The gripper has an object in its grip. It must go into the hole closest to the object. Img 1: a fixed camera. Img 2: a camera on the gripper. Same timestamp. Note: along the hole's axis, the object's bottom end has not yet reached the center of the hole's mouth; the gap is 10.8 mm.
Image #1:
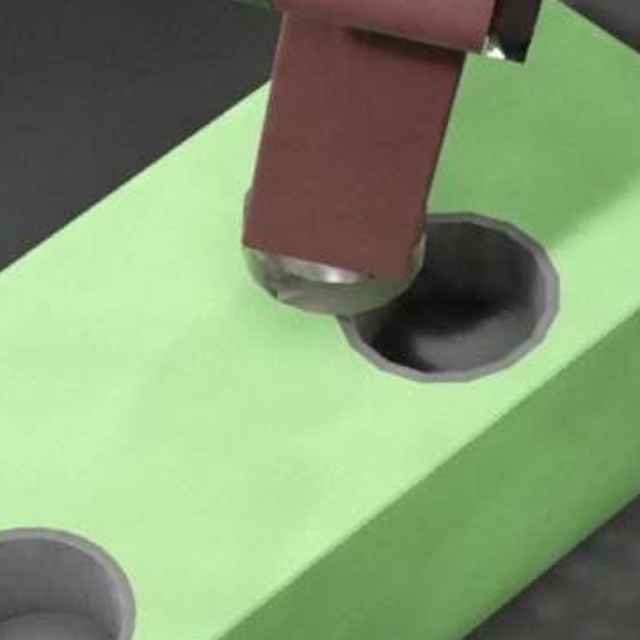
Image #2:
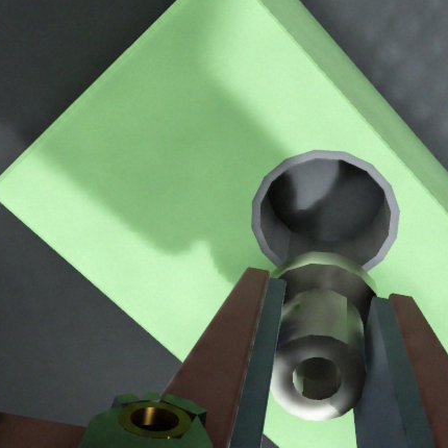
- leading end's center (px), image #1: (332, 245)
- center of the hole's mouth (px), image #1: (447, 295)
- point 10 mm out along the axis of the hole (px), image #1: (442, 245)
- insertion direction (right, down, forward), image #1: [0.13, 0.64, 0.76]
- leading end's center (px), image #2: (320, 308)
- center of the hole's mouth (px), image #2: (324, 219)
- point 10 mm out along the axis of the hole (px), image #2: (324, 241)
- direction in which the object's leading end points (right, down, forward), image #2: [0.05, -0.31, 0.95]
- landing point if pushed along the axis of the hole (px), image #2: (321, 281)
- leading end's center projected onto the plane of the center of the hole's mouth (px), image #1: (339, 299)

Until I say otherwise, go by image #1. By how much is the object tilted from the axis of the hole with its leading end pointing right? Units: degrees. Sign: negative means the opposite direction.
-7

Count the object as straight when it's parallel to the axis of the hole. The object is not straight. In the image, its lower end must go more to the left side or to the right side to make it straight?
right

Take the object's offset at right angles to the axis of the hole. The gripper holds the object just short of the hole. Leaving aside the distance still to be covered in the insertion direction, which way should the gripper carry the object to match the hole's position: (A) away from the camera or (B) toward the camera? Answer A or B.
B

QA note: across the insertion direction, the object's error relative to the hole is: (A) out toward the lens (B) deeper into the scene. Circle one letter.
B

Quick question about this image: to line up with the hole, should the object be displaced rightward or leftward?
It should be displaced rightward.

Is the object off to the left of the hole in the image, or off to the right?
It's off to the left.

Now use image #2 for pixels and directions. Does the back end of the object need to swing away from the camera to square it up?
Yes

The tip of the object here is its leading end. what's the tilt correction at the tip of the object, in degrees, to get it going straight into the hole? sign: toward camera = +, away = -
+7°
